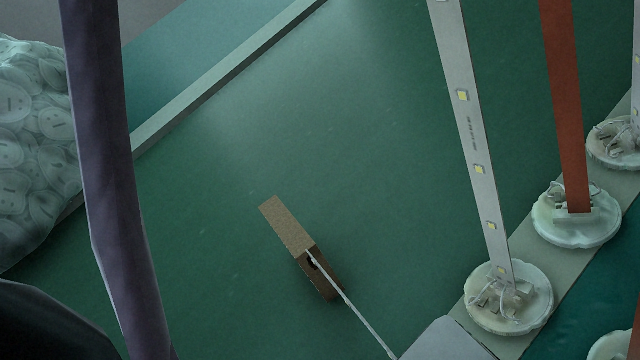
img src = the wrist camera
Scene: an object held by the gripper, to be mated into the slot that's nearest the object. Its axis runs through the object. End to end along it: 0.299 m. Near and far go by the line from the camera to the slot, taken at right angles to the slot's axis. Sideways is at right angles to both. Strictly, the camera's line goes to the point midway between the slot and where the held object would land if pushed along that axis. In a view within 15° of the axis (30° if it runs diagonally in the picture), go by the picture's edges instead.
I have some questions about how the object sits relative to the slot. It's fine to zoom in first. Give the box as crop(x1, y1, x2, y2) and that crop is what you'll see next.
crop(270, 200, 370, 300)
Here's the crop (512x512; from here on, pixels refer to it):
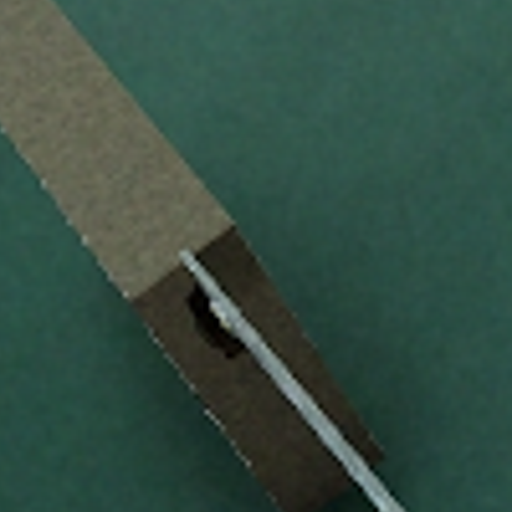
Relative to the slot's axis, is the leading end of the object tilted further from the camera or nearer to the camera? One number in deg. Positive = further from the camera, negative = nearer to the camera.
0
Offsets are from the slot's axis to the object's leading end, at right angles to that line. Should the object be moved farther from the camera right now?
Yes
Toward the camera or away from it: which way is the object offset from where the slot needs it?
Toward
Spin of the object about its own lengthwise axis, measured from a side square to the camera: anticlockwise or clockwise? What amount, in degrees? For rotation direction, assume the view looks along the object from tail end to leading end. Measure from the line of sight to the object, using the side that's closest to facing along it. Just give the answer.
Clockwise, 2 degrees
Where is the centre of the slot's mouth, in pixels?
(215, 322)
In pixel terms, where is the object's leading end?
(200, 277)
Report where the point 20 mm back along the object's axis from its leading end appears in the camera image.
(292, 397)
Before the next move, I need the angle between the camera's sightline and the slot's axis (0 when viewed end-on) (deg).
48 degrees
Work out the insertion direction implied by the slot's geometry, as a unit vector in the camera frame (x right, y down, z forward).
[-0.47, -0.46, 0.76]
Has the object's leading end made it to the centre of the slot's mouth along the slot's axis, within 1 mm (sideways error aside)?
Yes
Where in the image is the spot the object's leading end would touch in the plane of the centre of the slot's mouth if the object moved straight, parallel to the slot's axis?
(199, 276)
